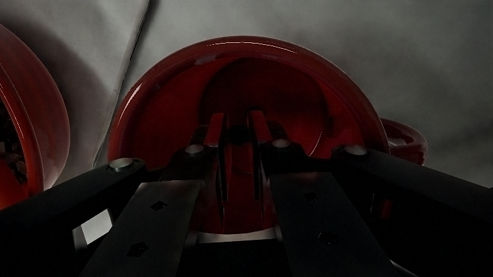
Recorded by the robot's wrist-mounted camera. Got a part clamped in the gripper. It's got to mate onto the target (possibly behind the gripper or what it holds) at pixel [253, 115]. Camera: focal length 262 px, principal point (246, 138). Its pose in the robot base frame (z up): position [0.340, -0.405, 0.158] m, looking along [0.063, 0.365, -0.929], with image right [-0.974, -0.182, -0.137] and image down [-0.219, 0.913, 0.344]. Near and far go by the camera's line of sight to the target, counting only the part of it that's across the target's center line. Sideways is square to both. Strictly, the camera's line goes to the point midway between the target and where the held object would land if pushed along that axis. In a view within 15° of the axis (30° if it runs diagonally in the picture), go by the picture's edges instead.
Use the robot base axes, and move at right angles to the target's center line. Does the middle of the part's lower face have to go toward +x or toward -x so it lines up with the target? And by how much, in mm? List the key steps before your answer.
Move to the right ≈ 2.3 mm, along [-0.97, 0.23, 0.00]
Move further from the camera ≈ -0.3 mm, along [0.23, 0.97, 0.00]
x: 2.3 × -0.97 + -0.3 × 0.23 = -2.3 mm
Answer: -x, 2.3 mm
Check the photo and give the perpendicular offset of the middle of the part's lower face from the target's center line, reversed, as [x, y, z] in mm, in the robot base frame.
[-2.3, 0.2, 0.0]
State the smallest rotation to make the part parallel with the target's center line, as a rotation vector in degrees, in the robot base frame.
[-11, 3, 0]
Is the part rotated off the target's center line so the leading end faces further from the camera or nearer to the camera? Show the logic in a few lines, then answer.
If it were straight, the part would be seen about 21° from end-on
It's seen about 10° from end-on
Its back end leans 21 - 10 = 11° nearer to the camera, so its leading end points further from the camera
Answer: Further
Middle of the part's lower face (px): (239, 133)
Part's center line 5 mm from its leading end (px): (238, 135)
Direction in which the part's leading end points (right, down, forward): [0.05, -0.18, 0.98]
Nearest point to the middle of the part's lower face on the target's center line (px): (244, 135)
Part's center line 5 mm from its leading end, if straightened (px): (237, 137)
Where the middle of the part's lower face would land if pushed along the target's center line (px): (249, 113)
